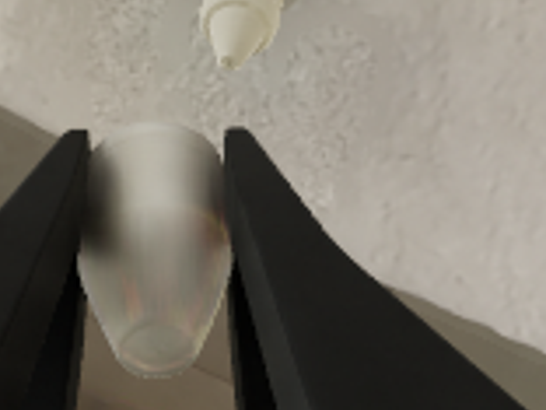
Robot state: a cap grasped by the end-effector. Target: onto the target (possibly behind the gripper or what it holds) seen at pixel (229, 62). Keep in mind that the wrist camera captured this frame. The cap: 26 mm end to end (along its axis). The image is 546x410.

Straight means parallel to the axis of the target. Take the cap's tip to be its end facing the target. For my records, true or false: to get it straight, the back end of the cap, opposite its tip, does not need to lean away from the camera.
False

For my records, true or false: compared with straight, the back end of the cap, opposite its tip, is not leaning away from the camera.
True

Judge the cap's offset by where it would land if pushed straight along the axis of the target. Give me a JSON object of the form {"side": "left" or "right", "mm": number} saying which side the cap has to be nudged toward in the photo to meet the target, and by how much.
{"side": "right", "mm": 5.4}

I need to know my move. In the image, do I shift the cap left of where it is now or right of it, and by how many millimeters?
Right of it, 5.4 mm

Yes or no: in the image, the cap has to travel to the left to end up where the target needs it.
No

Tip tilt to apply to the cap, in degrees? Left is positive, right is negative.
-15°

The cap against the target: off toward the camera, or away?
away
